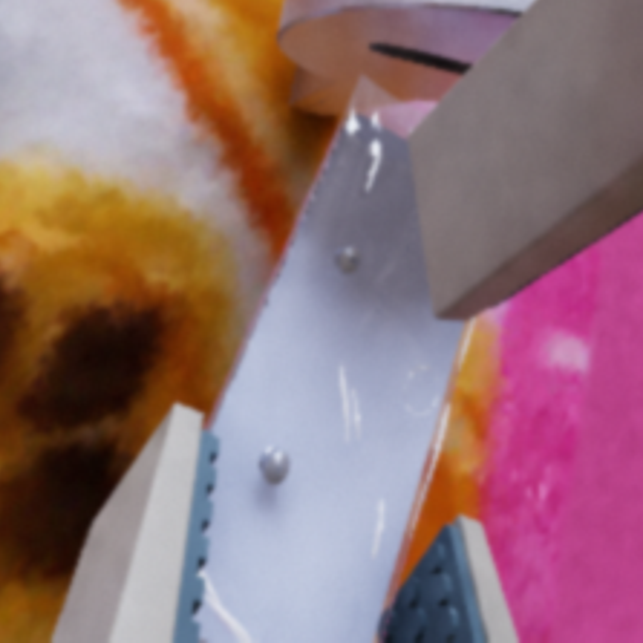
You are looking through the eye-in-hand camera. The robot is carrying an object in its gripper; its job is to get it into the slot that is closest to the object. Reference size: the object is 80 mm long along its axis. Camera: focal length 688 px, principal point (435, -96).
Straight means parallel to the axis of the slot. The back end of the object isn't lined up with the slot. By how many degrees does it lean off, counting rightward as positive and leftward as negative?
-15°

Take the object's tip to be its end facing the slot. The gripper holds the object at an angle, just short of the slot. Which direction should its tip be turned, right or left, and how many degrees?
Left, 15 degrees

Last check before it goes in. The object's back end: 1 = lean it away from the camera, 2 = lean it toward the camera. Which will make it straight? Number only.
1

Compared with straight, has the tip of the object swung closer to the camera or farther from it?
farther

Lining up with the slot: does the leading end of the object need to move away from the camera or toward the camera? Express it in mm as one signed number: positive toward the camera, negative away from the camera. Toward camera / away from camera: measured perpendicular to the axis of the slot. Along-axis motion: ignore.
+10.6

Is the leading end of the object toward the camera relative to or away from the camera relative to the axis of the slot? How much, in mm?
Away, 10.6 mm
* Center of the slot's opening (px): (464, 69)
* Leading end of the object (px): (441, 121)
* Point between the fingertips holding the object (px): (299, 532)
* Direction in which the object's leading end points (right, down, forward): [0.34, -0.77, 0.54]
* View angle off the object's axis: 73 degrees
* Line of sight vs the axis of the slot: 76 degrees
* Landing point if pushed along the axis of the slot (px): (444, 80)
